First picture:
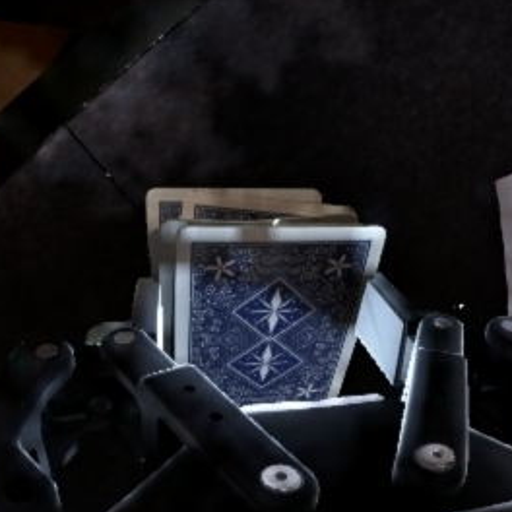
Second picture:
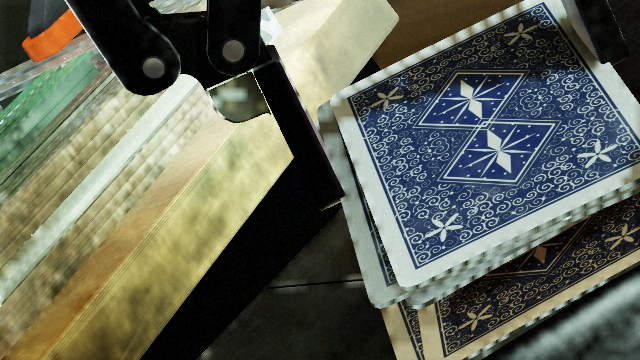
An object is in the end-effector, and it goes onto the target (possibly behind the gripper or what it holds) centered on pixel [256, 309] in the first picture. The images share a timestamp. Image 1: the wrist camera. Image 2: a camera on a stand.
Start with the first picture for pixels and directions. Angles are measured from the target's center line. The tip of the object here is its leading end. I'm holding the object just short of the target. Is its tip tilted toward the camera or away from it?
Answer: Toward the camera.
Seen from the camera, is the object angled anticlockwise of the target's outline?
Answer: Yes
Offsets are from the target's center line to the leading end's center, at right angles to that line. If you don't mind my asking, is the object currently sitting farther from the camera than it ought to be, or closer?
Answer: closer
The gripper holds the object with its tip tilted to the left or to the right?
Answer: The tip is tilted to the left.
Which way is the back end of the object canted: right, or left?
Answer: It's canted right.
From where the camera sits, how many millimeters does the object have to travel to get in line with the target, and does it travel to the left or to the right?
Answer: 1.0 mm, to the right
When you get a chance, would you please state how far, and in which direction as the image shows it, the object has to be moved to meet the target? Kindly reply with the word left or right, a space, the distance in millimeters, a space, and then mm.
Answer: right 1.0 mm
